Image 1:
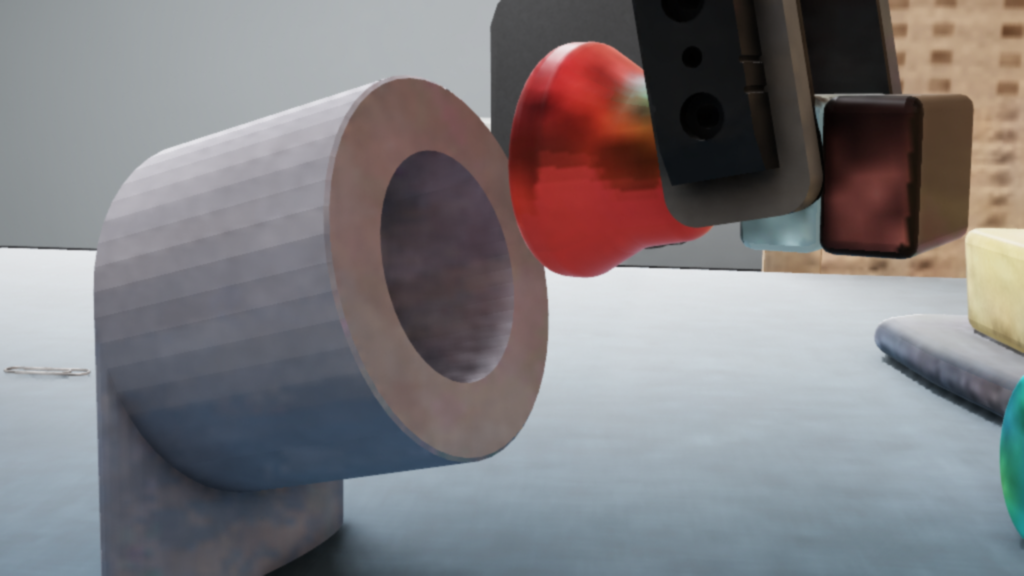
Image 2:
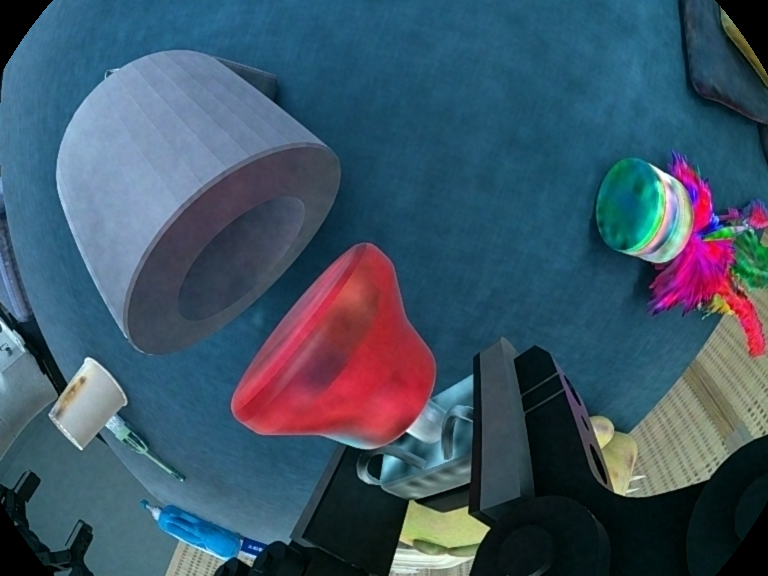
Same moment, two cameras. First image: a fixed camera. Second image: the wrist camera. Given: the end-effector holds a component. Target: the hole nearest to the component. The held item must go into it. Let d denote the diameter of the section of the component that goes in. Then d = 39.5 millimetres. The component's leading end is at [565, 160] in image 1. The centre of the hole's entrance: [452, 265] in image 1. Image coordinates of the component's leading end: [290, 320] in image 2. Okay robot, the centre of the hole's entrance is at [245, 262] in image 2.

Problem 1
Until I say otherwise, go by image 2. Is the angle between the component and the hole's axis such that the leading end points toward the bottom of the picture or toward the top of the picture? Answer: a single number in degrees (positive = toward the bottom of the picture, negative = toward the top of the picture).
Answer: 6

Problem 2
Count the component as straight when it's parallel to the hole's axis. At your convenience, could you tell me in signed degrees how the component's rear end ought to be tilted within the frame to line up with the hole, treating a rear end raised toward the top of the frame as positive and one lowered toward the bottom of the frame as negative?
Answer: -6°

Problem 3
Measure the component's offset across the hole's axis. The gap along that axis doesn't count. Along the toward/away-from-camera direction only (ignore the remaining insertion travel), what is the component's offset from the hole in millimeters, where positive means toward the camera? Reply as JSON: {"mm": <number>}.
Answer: {"mm": 16.8}

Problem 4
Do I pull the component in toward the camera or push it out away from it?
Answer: Push it out away from the camera, 16.8 mm.

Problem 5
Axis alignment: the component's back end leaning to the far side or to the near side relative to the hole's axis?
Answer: Far side
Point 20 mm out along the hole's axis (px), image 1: [552, 243]
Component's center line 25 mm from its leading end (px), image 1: [699, 164]
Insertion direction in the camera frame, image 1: [-0.85, 0.18, 0.50]
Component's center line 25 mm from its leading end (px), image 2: [390, 396]
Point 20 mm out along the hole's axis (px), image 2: [300, 321]
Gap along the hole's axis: 20.7 mm
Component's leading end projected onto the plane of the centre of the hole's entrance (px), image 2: [220, 243]
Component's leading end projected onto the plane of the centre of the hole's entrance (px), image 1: [465, 186]
